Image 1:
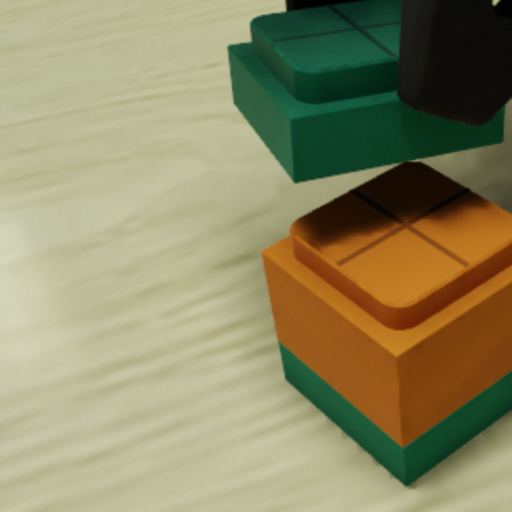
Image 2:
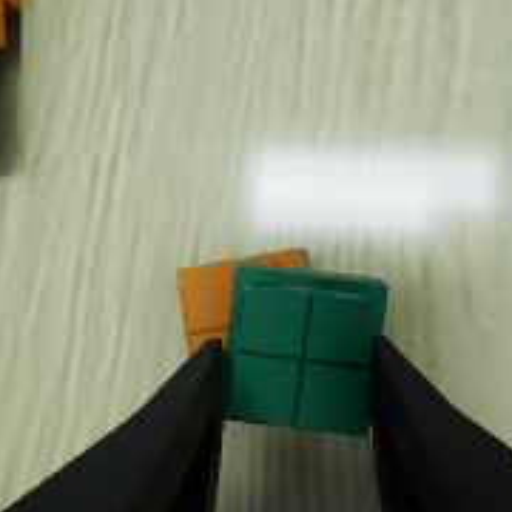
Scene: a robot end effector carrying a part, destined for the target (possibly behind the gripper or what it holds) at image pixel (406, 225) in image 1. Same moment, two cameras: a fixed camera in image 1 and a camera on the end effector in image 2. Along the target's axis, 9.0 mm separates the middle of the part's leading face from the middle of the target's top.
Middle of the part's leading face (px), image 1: (361, 122)
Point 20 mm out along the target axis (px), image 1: (399, 105)
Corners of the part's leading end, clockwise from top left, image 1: (233, 103), (414, 72), (503, 143), (294, 184)
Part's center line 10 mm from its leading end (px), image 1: (359, 57)
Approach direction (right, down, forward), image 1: [0.06, 0.73, 0.68]
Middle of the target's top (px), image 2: (241, 324)
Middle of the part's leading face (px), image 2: (302, 340)
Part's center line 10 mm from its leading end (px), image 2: (302, 353)
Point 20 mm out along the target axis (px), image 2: (221, 337)
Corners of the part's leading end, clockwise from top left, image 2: (240, 260), (382, 278), (363, 419), (221, 402)
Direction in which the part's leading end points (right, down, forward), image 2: [-0.03, -0.01, 1.00]
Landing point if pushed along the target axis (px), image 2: (306, 334)
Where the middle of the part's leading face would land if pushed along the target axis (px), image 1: (365, 171)

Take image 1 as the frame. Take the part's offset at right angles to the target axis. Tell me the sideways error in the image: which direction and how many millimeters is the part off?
Left, 6 mm

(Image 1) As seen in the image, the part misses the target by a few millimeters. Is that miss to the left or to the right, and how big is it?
To the left, 6 mm

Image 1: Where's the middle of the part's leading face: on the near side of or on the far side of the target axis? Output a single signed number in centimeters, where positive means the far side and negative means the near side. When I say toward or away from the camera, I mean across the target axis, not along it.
1.5

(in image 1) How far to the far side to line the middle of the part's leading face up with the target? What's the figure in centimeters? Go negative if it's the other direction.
-1.5

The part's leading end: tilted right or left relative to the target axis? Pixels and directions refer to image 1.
Left

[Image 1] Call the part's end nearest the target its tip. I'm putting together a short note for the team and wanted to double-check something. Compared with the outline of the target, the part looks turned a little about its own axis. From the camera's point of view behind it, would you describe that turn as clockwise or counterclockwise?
Clockwise

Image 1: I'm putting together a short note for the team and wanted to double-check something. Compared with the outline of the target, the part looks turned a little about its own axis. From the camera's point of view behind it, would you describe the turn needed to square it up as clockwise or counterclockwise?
Counterclockwise

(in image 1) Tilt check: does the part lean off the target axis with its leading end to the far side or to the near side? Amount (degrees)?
Near side, 8.5°

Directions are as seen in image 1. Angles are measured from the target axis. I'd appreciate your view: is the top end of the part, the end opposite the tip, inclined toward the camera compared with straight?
No

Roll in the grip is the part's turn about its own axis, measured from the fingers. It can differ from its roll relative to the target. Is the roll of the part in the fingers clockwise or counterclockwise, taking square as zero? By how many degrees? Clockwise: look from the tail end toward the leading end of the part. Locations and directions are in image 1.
Clockwise, 8.3°
